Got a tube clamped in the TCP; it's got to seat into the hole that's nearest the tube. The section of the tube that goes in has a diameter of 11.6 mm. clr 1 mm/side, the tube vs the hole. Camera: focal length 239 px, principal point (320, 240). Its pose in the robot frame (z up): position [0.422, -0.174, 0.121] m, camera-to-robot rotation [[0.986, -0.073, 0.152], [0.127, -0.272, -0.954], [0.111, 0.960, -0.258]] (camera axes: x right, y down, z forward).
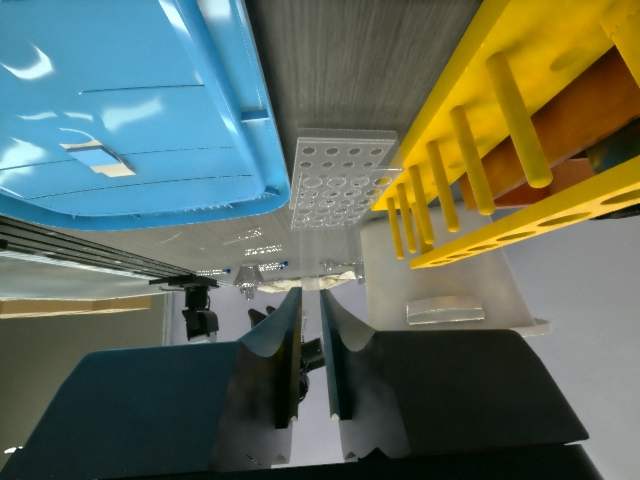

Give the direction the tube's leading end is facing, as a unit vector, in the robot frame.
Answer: [0.08, -0.17, -0.98]

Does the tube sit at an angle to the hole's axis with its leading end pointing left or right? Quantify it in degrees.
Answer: 3 degrees right

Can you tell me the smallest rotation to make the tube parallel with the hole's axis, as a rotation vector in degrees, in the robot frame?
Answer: [10, 4, 0]

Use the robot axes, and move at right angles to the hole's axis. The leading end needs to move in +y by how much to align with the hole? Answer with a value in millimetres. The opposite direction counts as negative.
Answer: +1.1

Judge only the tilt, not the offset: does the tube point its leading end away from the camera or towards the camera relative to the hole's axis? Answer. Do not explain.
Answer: Away
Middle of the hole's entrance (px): (312, 183)
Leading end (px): (307, 216)
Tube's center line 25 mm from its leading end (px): (308, 249)
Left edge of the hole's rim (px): (303, 184)
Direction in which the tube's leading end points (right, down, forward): [-0.05, -0.90, 0.43]
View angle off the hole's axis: 62 degrees
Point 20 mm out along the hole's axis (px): (315, 208)
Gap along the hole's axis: 25.9 mm
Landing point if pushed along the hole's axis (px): (304, 184)
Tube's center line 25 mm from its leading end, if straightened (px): (311, 250)
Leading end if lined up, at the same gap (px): (316, 215)
